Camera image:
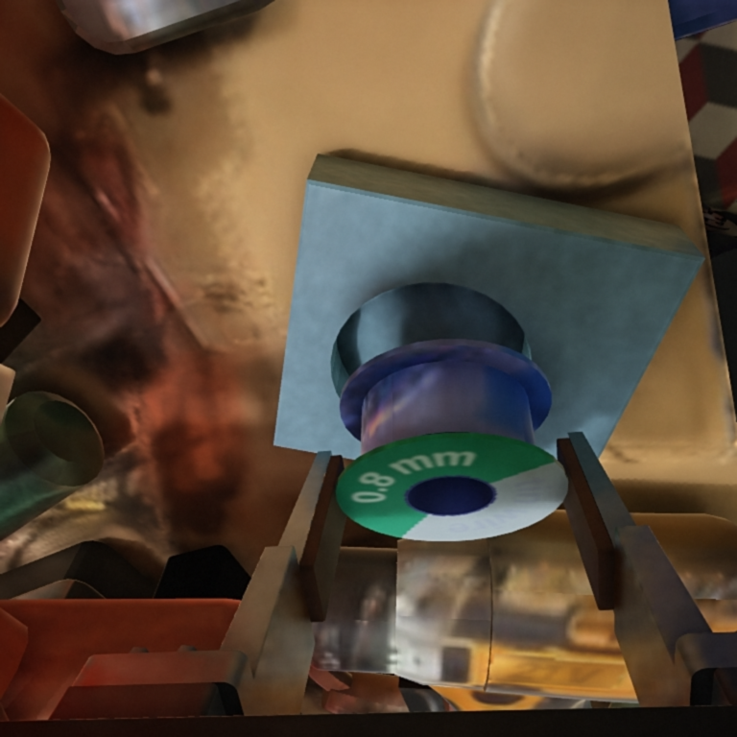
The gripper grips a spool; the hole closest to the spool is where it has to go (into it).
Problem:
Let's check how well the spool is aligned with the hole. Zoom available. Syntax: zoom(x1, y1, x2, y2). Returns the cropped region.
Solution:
zoom(220, 110, 610, 500)
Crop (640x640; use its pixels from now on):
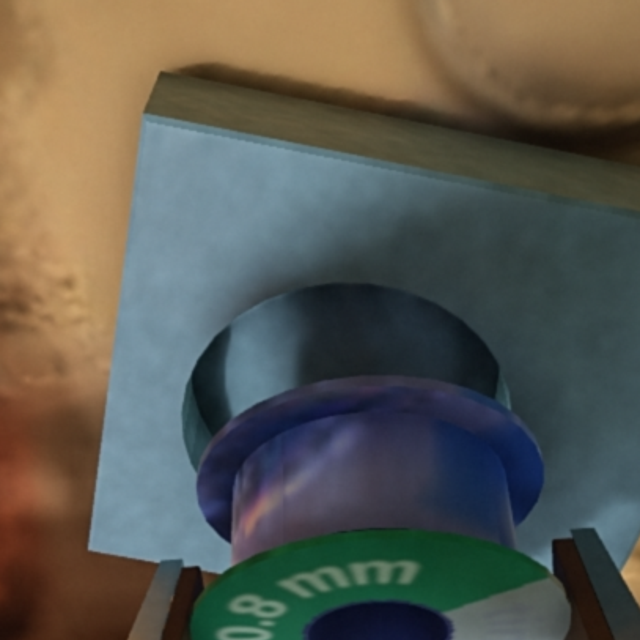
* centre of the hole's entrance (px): x=344, y=428
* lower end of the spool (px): x=367, y=483
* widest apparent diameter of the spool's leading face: 345 px
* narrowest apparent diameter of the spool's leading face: 191 px
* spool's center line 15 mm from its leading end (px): x=372, y=563
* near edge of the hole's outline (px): x=338, y=282
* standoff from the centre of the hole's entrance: 17 mm
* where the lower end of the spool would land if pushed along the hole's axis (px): x=364, y=423
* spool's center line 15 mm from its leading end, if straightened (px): x=370, y=544
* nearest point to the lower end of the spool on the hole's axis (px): x=345, y=489
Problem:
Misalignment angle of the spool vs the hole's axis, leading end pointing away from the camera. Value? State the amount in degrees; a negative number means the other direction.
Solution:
-18
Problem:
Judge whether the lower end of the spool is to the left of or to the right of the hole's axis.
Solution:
right
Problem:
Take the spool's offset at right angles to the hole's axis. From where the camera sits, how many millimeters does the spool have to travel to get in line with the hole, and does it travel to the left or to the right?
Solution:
4 mm, to the left
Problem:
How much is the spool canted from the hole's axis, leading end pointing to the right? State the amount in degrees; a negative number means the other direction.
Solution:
-1
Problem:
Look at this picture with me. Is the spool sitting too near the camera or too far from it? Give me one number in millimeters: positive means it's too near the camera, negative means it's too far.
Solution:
+1 mm
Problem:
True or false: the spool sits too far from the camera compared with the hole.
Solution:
False
